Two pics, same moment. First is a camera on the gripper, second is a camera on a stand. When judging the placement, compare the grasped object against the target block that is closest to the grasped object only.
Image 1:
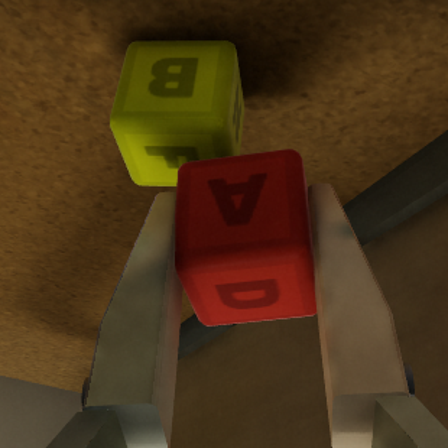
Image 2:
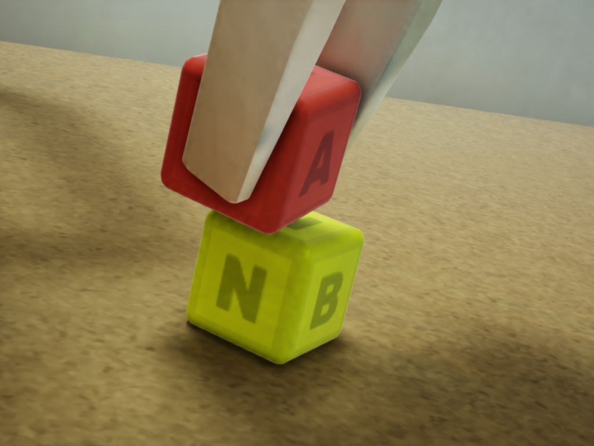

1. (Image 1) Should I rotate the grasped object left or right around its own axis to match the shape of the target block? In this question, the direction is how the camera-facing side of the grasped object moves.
Right

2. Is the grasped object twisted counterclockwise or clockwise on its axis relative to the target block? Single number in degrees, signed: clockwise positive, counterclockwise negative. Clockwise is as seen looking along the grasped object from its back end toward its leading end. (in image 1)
-5

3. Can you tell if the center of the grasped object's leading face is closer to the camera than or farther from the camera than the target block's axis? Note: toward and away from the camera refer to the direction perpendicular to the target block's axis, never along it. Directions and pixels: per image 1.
Closer

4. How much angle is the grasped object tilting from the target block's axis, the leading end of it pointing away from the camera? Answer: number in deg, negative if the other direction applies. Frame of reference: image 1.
6

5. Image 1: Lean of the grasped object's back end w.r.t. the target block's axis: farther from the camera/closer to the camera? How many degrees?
Closer, 6 degrees

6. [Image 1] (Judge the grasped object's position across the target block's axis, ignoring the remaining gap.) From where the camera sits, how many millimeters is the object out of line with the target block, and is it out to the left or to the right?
22.3 mm, to the right

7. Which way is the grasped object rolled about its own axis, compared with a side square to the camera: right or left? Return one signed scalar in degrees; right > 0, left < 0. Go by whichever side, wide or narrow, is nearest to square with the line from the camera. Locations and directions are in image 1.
-9
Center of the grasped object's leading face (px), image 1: (247, 188)
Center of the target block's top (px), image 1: (174, 159)
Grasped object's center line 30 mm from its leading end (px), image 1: (250, 279)
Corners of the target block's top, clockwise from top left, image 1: (108, 126), (221, 127), (234, 189), (134, 187)
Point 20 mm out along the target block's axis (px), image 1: (164, 218)
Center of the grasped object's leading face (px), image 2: (246, 196)
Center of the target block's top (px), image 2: (289, 218)
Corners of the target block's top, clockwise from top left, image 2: (208, 206), (271, 192), (366, 229), (309, 247)
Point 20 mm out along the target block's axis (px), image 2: (305, 148)
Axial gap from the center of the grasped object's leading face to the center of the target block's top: 8.7 mm
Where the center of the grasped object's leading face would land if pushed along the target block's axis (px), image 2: (239, 228)
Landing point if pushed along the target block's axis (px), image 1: (250, 163)
